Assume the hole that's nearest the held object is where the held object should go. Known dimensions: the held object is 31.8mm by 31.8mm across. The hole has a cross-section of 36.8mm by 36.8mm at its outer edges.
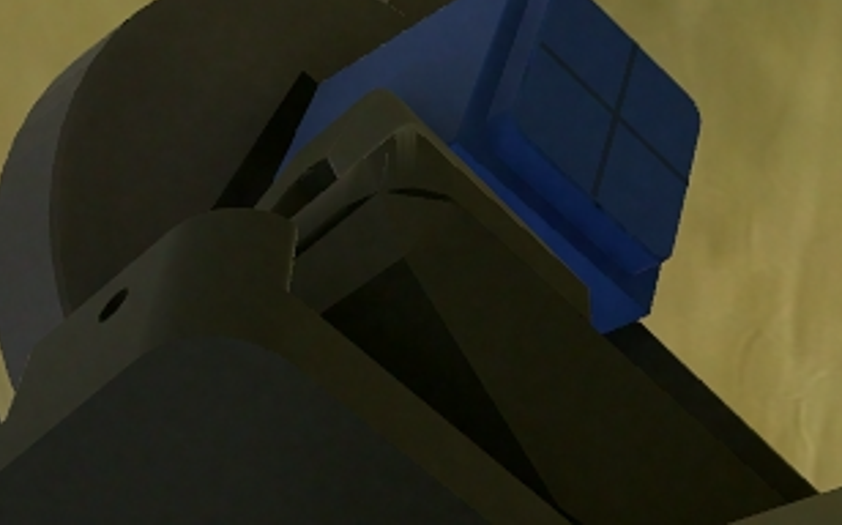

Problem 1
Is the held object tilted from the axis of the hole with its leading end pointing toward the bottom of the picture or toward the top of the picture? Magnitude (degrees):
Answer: 0°

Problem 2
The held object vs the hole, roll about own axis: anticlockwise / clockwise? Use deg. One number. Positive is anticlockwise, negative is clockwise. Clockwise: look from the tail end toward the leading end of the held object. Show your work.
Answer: Across its leading end, its midline runs from [278, 168] to [455, 315]
Matched to the hole, that would run from [281, 162] to [452, 322]
So it's rolled about 4° anticlockwise
=> 4

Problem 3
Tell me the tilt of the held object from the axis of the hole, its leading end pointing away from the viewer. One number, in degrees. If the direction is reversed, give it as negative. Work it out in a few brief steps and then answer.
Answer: If it were straight, the held object would be seen about 41° from end-on
It's seen about 46° from end-on
Its tail end leans 46 - 41 = 5° away from the viewer, so its leading end points toward the viewer
=> -5

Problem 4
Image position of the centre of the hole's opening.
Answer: [345, 254]

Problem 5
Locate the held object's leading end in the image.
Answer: [369, 244]

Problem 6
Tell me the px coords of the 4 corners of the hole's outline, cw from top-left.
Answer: [302, 69], [491, 242], [390, 451], [172, 269]

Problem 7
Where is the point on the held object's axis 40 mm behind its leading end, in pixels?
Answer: [595, 126]

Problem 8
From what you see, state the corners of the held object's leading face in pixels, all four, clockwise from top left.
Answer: [318, 83], [484, 228], [422, 412], [233, 263]

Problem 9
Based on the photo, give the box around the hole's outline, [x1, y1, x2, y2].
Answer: [172, 69, 491, 451]

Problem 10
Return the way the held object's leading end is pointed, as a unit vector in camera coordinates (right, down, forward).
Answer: [-0.72, 0.39, 0.58]

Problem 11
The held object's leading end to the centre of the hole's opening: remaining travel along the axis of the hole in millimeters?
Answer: 5.6 mm

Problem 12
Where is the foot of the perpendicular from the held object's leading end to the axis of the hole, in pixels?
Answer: [370, 241]

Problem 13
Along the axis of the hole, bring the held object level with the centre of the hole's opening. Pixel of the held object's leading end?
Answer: [344, 256]
